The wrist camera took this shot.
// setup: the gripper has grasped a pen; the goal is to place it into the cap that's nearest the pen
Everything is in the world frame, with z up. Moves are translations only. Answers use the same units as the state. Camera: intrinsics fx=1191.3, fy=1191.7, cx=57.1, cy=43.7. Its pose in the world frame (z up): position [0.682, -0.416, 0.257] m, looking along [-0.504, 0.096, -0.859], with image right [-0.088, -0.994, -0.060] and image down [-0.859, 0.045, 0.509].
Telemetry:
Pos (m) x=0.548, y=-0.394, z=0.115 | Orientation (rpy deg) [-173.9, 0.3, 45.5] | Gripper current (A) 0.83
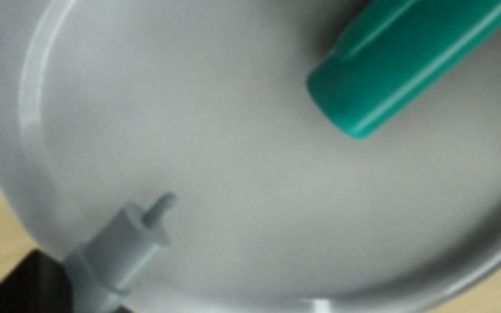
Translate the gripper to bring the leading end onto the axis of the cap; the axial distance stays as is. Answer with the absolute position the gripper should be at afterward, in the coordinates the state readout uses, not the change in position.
x=0.543, y=-0.399, z=0.114

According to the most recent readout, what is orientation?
[-173.9, 0.3, 45.5]
